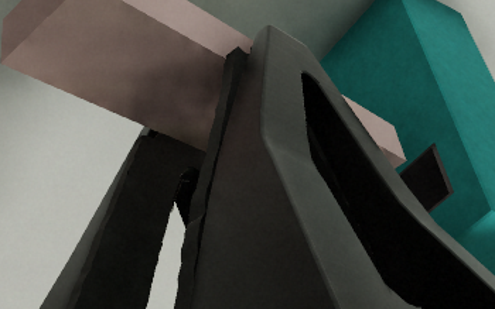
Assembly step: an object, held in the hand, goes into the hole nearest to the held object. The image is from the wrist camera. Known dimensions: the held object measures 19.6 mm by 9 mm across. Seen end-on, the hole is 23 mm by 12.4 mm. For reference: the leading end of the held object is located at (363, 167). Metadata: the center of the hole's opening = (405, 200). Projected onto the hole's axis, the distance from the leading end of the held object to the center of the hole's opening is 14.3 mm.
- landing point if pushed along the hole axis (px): (412, 183)
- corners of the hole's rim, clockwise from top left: (365, 206), (431, 147), (449, 193), (378, 252)
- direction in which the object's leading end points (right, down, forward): [0.63, 0.37, 0.69]
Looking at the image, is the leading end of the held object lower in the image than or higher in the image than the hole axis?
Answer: higher
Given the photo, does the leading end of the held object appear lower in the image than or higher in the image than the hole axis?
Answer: higher
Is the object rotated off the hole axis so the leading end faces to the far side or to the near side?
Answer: far side
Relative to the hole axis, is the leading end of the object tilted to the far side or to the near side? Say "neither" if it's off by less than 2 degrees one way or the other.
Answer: far side
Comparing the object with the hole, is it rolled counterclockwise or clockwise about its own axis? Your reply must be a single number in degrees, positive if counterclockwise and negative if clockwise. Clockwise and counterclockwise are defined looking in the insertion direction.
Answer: -2
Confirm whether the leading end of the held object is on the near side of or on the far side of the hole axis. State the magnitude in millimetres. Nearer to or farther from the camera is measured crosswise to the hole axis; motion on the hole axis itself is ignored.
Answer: near side, 1 mm
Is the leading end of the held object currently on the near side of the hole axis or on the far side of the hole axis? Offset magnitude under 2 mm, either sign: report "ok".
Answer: ok
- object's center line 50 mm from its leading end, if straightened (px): (145, 96)
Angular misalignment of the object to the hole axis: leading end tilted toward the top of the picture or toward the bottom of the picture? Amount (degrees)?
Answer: down, 6 degrees
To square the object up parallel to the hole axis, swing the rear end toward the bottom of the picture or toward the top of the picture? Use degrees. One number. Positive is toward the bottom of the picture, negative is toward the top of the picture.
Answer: +6
